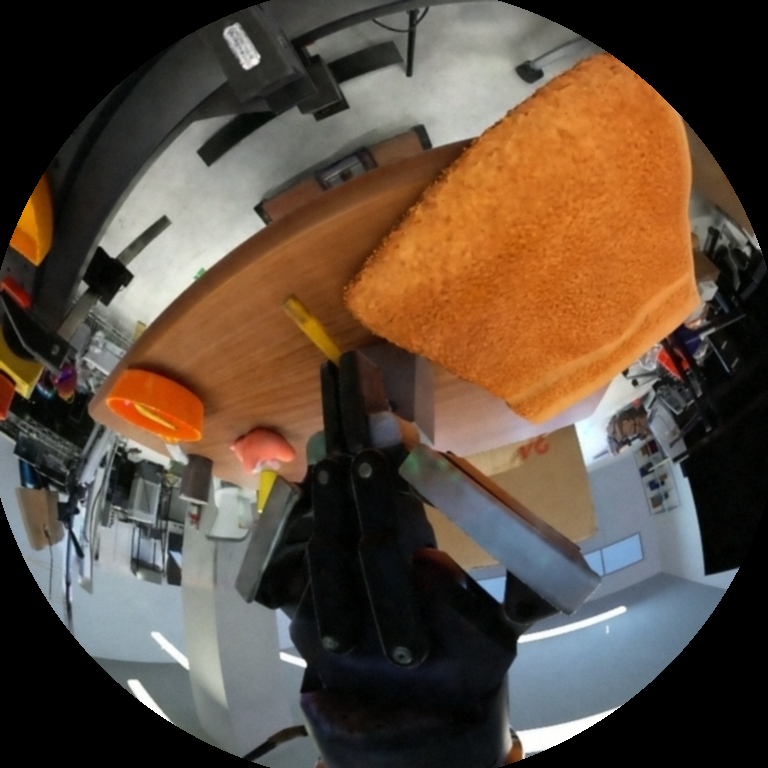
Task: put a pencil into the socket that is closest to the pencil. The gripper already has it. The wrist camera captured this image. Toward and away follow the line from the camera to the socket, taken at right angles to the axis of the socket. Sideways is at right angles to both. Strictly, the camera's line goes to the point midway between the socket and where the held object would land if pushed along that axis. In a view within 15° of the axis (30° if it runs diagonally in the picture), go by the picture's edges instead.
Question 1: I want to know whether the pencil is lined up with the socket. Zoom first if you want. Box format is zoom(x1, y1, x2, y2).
zoom(330, 350, 430, 450)
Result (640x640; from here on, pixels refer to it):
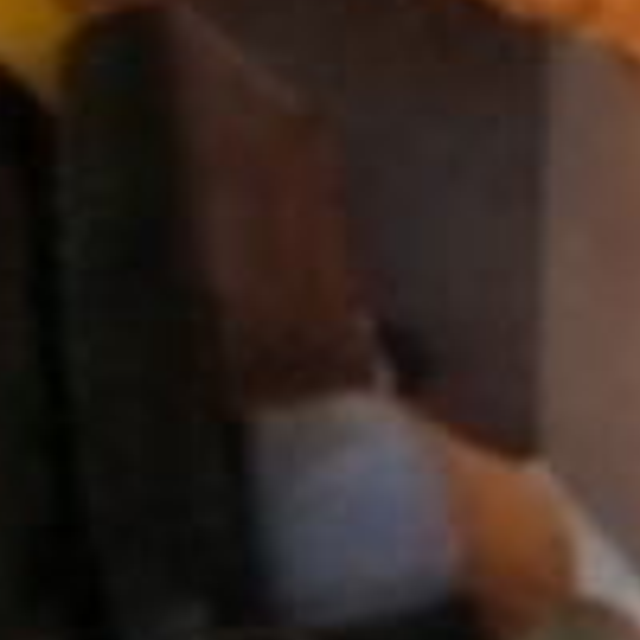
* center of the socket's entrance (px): x=388, y=363
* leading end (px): x=384, y=397
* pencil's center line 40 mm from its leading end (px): x=67, y=56
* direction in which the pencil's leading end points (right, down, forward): [0.49, 0.57, 0.66]
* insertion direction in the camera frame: [0.40, 0.49, 0.77]
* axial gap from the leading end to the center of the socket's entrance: 1.4 mm
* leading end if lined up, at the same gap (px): x=381, y=355
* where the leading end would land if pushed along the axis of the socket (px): x=392, y=405

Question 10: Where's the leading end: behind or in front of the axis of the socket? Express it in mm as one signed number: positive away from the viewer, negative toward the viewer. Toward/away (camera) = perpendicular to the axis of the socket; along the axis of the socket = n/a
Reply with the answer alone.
-3.0

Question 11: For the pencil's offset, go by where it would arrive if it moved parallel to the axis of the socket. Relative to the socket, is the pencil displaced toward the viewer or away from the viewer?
Toward the viewer

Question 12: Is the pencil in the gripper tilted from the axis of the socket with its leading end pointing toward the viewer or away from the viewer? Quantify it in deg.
toward, 9.7 degrees

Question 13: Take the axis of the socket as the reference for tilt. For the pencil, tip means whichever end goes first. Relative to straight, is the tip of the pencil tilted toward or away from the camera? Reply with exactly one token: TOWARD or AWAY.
TOWARD
